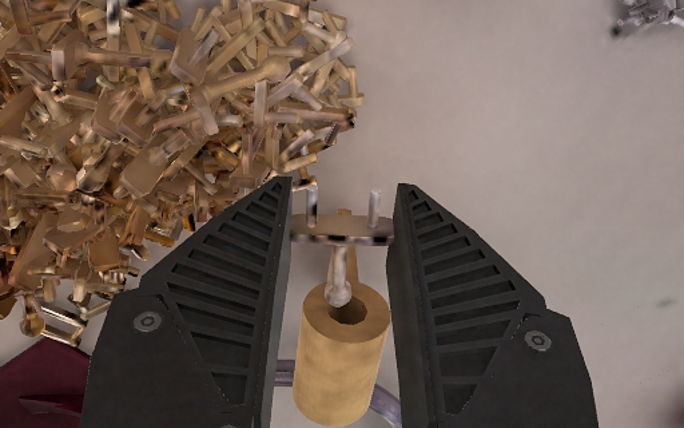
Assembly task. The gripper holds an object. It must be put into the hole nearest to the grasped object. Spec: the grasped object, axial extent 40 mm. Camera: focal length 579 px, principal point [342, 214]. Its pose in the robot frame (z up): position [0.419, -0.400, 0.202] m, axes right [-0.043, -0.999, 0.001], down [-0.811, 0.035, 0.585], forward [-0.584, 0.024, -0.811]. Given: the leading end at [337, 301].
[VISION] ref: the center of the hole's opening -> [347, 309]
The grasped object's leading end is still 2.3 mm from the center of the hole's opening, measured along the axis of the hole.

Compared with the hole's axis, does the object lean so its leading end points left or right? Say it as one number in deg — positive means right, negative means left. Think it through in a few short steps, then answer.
Leading end at [337, 301]
30 mm back along its center line: [342, 220]
If it were straight, that would be at [352, 216]
The difference has a component of 9.0 px left
At about 4.01 px/mm, that's 9.0 / 4.01 = 2.2 mm
Its back end leans asin(2.2 / 30) = 4° that way, so its leading end points right
Final answer: 4

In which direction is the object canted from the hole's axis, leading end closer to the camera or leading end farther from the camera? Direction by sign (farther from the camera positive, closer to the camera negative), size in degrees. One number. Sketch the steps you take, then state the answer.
If it were straight, the object would be seen about 46° from end-on
It's seen about 42° from end-on
Its back end leans 46 - 42 = 4° closer to the camera, so its leading end points farther from the camera
Final answer: 4

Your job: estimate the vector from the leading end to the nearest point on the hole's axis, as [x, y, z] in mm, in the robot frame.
[-0.5, -3.0, 0.3]

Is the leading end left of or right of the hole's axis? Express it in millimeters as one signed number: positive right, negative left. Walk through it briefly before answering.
Leading end at [337, 301], hole at [347, 309]
Gap along the axis ≈ 2.3 mm
Pushed straight in, it lands at [336, 307]
Its miss has a component of 10.8 px left
Scale that way ≈ 3.54 px/mm
Offset = 10.8 / 3.54 = 3.1 mm
Final answer: -3.1

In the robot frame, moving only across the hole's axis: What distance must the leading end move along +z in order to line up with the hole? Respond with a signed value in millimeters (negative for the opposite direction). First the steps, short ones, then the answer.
Move right ≈ 3.0 mm, along [-0.17, -0.98, 0.13]
Move farther from the camera ≈ 0.1 mm, along [-0.02, -0.13, -0.99]
z: 3.0 × 0.13 + 0.1 × -0.99 = 0.3 mm
Final answer: 0.3

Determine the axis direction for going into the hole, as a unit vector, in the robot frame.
[-0.99, 0.17, 0.00]

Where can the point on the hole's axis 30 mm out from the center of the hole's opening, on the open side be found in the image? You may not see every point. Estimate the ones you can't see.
[362, 225]

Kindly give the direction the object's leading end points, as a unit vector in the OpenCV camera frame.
[-0.04, 0.77, 0.64]

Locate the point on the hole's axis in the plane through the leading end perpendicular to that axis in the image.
[348, 303]
